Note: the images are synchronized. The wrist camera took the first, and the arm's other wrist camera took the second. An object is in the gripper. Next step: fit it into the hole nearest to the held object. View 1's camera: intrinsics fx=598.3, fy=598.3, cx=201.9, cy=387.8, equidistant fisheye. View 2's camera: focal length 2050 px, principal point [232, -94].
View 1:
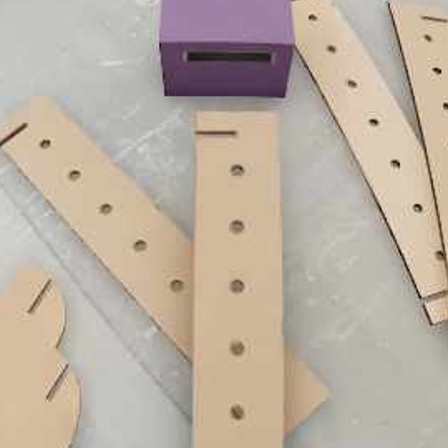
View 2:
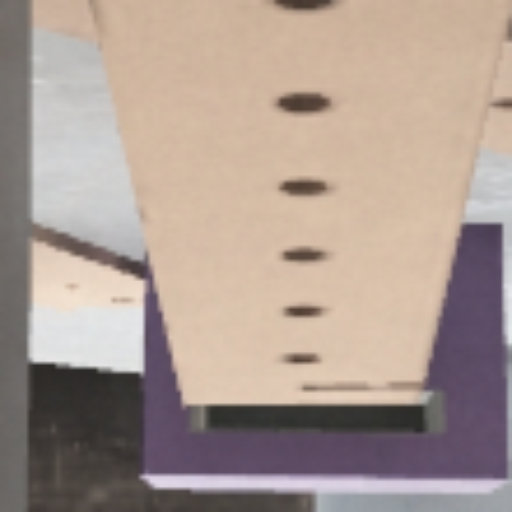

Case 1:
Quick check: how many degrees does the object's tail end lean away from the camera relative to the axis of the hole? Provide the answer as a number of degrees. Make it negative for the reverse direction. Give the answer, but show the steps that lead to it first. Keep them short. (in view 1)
If it were straight, the object would be seen about 54° from end-on
It's seen about 61° from end-on
Its tail end leans 61 - 54 = 7° farther from the camera, so its leading end points closer to the camera
Final answer: 7
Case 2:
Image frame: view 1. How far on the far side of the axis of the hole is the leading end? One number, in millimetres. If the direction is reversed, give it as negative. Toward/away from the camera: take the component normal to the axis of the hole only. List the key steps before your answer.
Leading end at [236, 113], hole at [229, 57]
Gap along the axis ≈ 32.3 mm
Pushed straight in, it lands at [235, 56]
Its miss has a component of 0.5 px closer to the camera
Scale that way ≈ 1.43 px/mm
Offset = 0.5 / 1.43 = 0.3 mm
Final answer: -0.3
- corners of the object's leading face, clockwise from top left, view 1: [195, 111], [277, 112], [277, 115], [195, 115]
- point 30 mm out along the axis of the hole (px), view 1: [230, 109]
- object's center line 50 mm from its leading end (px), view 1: [237, 225]
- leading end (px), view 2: [301, 393]
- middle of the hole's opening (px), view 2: [316, 410]
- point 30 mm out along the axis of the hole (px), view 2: [318, 392]
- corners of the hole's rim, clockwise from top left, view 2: [199, 388], [434, 391], [434, 432], [199, 429]
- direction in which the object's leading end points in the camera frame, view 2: [0.03, 0.44, 0.90]
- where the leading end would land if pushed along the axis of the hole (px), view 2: [301, 413]
